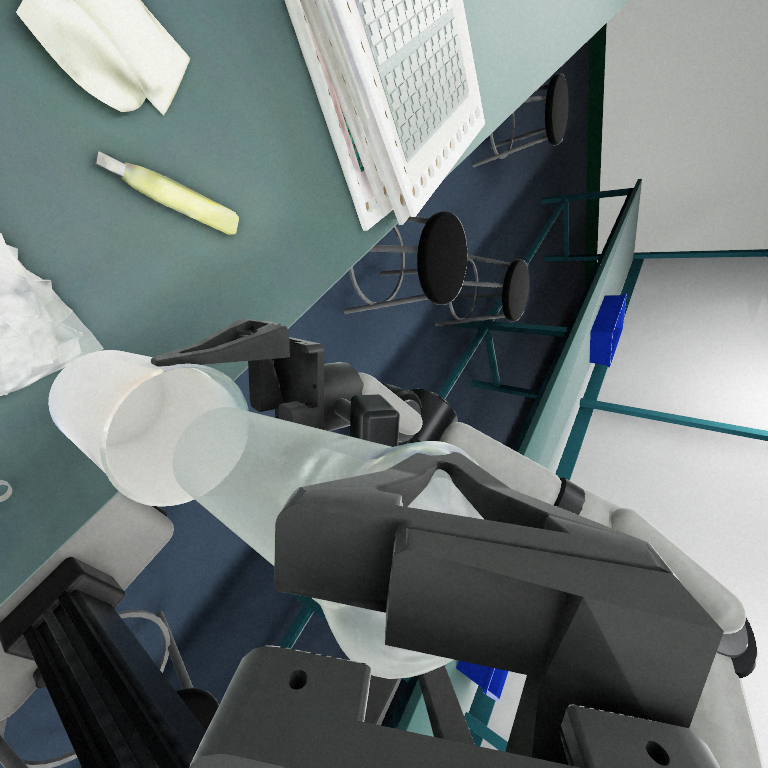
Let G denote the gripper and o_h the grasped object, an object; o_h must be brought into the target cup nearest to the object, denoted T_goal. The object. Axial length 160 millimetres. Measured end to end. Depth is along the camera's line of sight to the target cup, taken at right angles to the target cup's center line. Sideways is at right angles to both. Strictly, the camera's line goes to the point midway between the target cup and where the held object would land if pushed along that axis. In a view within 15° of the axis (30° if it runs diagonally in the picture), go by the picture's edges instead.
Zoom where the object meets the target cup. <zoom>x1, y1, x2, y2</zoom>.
<zoom>10, 300, 330, 620</zoom>
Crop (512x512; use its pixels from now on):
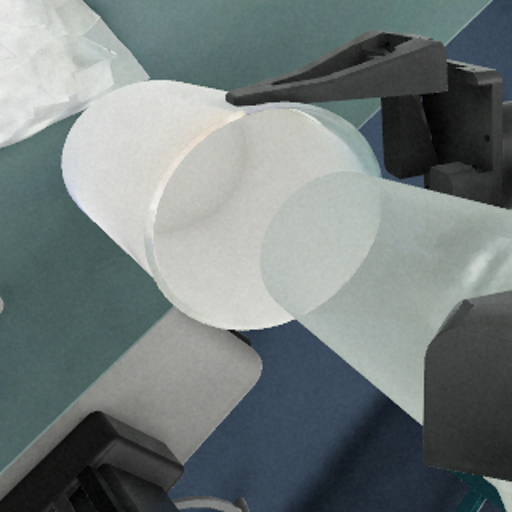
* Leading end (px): [335, 242]
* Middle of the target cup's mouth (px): [282, 216]
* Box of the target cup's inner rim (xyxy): [153, 107, 379, 324]
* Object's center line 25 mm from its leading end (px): [377, 264]
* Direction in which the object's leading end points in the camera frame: [-0.81, -0.18, 0.56]
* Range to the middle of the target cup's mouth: 26.4 cm
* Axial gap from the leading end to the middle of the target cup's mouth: 32 mm
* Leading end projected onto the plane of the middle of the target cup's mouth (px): [290, 220]
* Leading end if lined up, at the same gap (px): [327, 239]
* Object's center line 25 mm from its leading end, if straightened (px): [376, 263]
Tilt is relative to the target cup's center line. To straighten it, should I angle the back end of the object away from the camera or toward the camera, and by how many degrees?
Toward the camera, 2 degrees
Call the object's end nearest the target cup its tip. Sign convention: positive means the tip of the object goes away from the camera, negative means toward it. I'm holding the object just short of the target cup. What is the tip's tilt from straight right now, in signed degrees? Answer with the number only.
-2
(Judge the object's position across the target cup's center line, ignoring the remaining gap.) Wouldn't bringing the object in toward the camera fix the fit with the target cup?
Yes
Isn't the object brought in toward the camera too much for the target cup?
No
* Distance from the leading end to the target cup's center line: 3 mm
